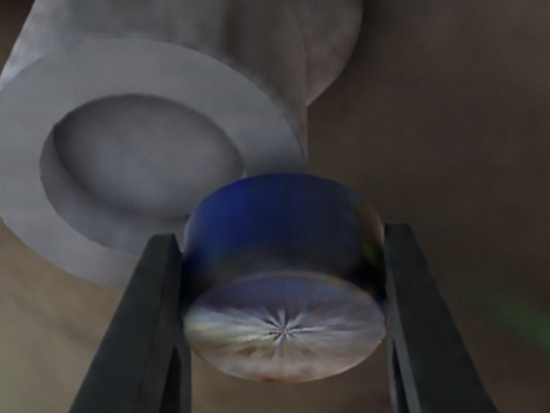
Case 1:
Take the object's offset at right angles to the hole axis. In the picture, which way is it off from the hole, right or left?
right
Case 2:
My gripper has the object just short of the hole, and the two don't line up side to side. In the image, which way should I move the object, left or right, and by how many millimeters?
Left, 21.9 mm
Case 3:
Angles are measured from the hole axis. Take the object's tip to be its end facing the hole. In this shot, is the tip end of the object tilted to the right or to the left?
It's tilted to the left.
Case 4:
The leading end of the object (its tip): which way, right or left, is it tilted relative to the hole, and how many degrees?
Left, 2°
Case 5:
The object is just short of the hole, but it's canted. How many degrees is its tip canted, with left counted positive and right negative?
+2°
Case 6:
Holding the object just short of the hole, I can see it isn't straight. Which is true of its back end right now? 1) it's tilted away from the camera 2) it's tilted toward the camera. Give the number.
1
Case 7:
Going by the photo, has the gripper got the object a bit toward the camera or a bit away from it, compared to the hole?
A bit away from the camera, 3.7 mm.
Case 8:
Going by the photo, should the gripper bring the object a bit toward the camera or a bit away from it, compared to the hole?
A bit toward the camera, 3.7 mm.
